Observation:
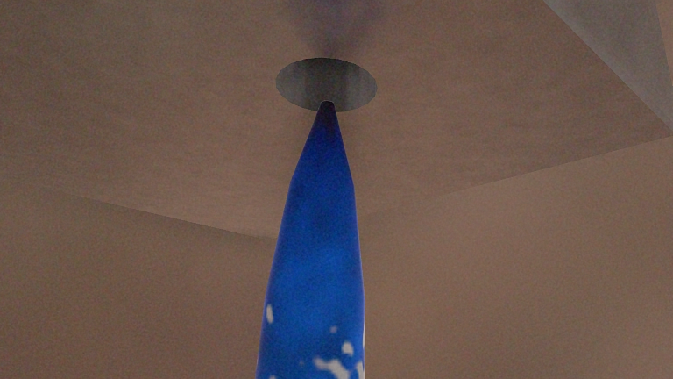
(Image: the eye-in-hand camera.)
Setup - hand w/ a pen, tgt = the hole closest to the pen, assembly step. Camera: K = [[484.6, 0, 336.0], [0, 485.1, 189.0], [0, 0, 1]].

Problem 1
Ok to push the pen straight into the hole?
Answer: Not yet. Tilt the pen's tail end 4 degrees towards the camera, pivoting on its leading end. Then guide it straight in.
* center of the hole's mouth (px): (326, 87)
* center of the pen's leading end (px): (327, 103)
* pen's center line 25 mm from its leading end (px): (312, 325)
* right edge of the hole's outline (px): (377, 91)
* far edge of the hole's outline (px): (324, 112)
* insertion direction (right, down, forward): [0.05, -0.94, 0.33]
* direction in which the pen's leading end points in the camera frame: [0.06, -0.96, 0.27]
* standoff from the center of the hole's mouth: 2 mm
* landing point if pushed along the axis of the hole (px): (328, 87)
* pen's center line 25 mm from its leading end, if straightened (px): (312, 325)
